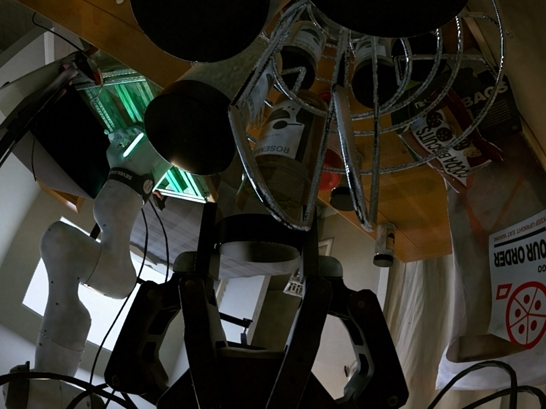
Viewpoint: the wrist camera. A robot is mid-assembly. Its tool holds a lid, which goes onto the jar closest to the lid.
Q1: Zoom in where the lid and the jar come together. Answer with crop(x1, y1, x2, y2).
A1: crop(170, 120, 340, 290)
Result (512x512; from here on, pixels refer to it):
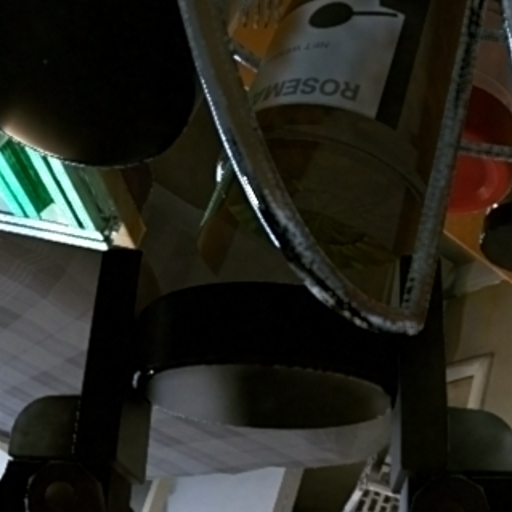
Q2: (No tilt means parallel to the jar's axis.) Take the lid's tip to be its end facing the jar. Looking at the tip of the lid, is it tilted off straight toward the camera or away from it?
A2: Toward
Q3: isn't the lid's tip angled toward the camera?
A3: yes
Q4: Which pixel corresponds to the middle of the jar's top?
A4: (320, 214)
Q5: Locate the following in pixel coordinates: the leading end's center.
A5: (269, 332)
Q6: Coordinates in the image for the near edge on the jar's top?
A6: (340, 157)
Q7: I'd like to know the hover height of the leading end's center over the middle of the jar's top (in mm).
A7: 26
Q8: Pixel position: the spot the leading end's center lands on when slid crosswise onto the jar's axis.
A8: (281, 335)
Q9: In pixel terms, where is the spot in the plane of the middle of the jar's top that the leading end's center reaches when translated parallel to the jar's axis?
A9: (310, 211)
